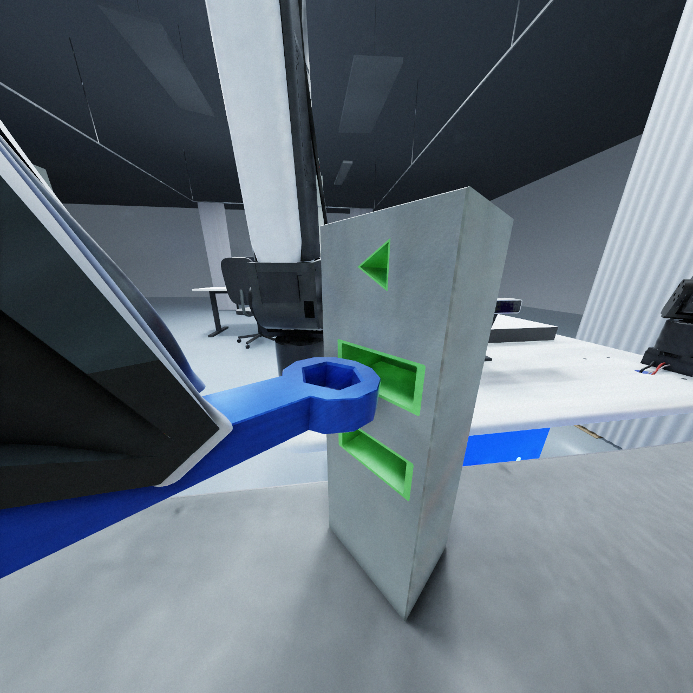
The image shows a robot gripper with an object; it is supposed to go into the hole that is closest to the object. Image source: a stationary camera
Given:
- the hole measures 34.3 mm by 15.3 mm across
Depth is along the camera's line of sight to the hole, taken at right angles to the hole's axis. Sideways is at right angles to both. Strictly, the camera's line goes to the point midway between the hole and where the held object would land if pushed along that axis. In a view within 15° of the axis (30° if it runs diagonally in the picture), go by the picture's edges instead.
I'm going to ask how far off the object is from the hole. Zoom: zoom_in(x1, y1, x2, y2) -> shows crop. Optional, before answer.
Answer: zoom_in(170, 240, 440, 510)
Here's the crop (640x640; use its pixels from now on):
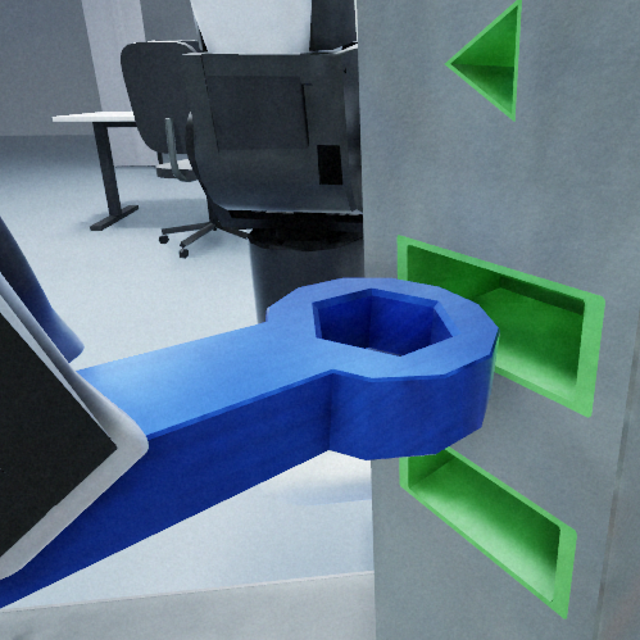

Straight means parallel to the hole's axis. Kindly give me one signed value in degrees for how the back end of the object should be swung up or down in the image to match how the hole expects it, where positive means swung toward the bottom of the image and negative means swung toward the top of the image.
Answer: +3°

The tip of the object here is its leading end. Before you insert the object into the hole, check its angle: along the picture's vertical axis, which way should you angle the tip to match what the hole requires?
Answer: Up

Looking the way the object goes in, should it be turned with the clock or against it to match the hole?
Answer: Against it

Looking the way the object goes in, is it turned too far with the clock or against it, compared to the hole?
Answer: With it
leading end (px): (455, 325)
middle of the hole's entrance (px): (480, 314)
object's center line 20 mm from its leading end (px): (347, 364)
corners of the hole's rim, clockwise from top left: (407, 243), (585, 300), (574, 403), (407, 323)
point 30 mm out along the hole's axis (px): (316, 385)
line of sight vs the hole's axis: 45 degrees
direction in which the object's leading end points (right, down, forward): [0.72, -0.14, 0.68]
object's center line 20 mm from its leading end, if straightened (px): (346, 373)
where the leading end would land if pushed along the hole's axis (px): (480, 315)
